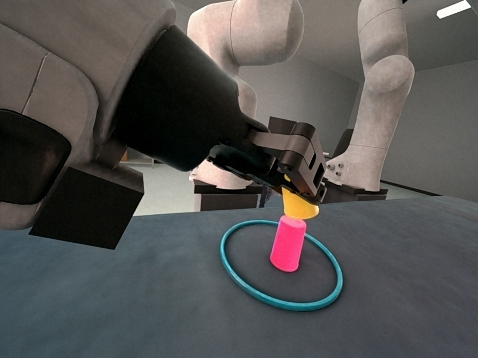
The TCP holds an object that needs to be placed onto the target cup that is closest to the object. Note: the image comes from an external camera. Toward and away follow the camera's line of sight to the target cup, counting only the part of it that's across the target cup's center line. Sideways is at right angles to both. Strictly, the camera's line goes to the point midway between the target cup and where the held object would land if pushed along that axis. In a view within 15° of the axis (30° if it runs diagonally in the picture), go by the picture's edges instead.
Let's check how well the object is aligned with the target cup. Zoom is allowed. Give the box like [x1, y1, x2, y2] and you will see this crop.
[260, 170, 360, 270]
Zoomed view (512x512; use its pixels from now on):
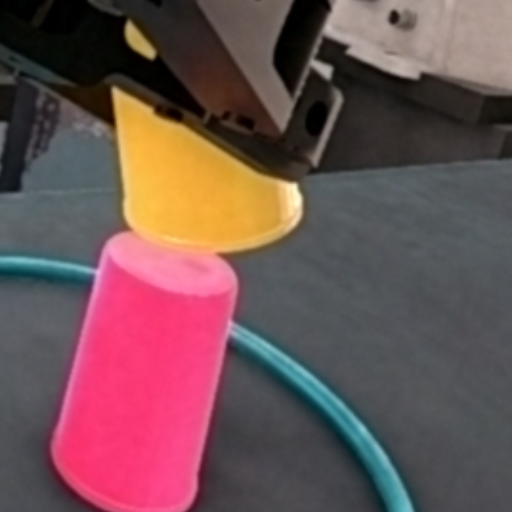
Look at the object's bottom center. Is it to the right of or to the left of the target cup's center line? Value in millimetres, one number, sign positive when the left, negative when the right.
-5
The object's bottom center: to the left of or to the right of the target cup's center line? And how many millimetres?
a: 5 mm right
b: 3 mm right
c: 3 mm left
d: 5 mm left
a
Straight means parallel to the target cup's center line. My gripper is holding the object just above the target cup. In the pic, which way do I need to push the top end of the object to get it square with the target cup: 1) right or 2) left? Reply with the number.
1
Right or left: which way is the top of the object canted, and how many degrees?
Left, 17 degrees
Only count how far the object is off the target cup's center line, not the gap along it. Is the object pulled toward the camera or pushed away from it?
pushed
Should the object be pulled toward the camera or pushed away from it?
pulled
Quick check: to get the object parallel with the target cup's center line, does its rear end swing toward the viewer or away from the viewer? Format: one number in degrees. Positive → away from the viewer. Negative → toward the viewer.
9
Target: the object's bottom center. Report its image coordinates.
(210, 207)
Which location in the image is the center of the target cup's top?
(171, 258)
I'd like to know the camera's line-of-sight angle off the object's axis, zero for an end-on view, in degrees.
60
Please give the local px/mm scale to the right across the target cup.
4.9
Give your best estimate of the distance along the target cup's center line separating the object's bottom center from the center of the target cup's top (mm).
10
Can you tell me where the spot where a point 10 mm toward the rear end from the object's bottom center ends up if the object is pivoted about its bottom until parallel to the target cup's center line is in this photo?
(220, 166)
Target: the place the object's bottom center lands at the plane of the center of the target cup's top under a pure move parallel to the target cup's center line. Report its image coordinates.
(200, 246)
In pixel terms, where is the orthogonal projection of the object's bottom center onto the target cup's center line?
(180, 218)
